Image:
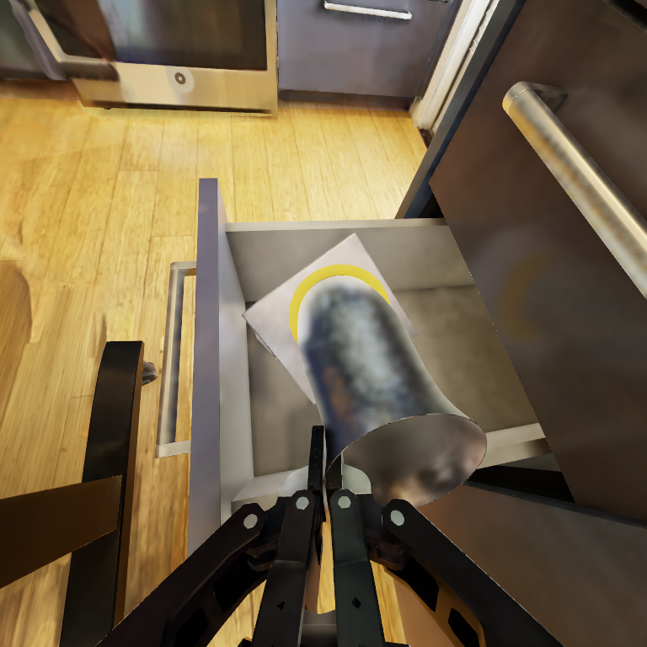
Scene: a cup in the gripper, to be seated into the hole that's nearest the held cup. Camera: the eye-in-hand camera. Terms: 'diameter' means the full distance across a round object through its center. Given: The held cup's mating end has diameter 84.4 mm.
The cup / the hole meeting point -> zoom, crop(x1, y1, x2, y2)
crop(160, 180, 500, 520)
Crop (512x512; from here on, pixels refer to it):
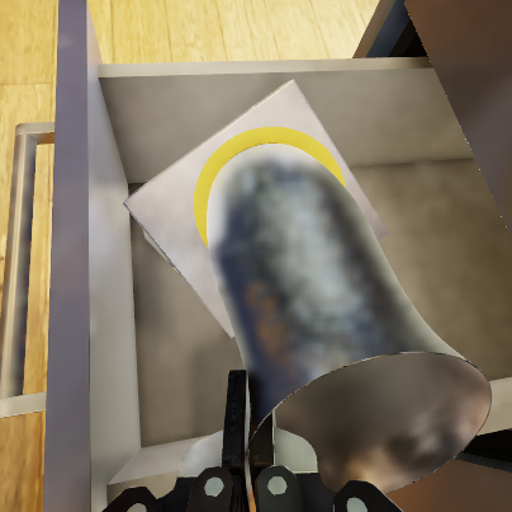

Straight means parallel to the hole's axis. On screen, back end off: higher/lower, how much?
Lower, 17°

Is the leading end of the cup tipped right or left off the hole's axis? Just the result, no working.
Left

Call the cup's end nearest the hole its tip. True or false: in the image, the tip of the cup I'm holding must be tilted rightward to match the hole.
True

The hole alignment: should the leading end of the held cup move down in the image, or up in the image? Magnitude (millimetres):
Down, 6.6 mm
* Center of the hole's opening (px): (271, 205)
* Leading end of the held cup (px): (268, 200)
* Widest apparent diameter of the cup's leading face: 121 px
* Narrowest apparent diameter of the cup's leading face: 103 px
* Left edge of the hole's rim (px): (209, 206)
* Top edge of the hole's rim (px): (272, 142)
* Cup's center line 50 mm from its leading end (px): (287, 244)
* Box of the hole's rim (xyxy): [209, 143, 331, 263]
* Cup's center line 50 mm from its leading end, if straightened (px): (280, 219)
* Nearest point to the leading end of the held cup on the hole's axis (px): (274, 210)
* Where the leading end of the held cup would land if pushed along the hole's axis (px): (266, 196)
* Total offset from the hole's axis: 7.6 mm
